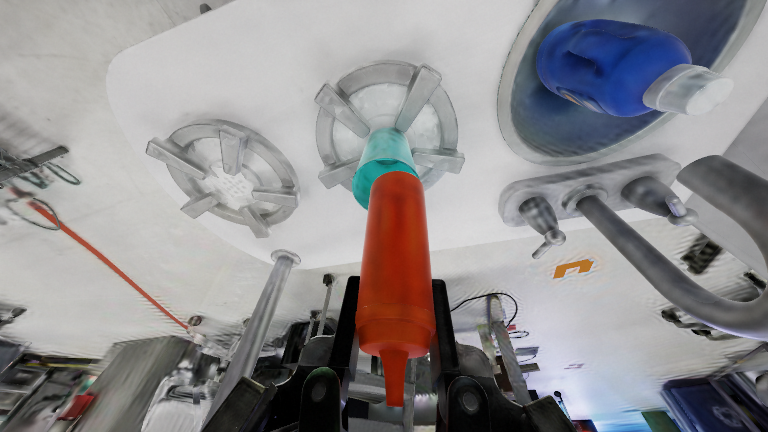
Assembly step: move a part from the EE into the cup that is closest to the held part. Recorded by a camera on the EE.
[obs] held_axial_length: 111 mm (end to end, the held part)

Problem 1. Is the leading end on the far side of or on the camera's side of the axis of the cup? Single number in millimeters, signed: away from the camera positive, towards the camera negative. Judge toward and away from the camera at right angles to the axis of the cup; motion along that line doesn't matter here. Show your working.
Leading end at [397, 192], cup at [386, 189]
Gap along the axis ≈ 6.9 mm
Pushed straight in, it lands at [397, 186]
Its miss has a component of 3.6 px towards the camera
Scale that way ≈ 1.18 px/mm
Offset = 3.6 / 1.18 = 3.1 mm
Final answer: -3.1

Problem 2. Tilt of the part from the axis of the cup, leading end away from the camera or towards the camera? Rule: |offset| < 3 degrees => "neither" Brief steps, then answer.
If it were straight, the part would be seen about 36° from end-on
It's seen about 40° from end-on
Its rear end leans 40 - 36 = 4° away from the camera, so its leading end points towards the camera
Final answer: towards

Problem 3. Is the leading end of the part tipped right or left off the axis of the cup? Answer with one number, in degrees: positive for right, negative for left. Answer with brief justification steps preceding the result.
Leading end at [397, 192]
50 mm back along its center line: [395, 254]
If it were straight, that would be at [398, 250]
The difference has a component of 2.7 px left
At about 1.95 px/mm, that's 2.7 / 1.95 = 1.4 mm
Its rear end leans asin(1.4 / 50) = 2° that way, so its leading end points right
Final answer: +2
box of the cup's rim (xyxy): [353, 160, 418, 214]
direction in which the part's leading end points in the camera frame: [0.05, -0.72, 0.69]
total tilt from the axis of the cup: 4 degrees
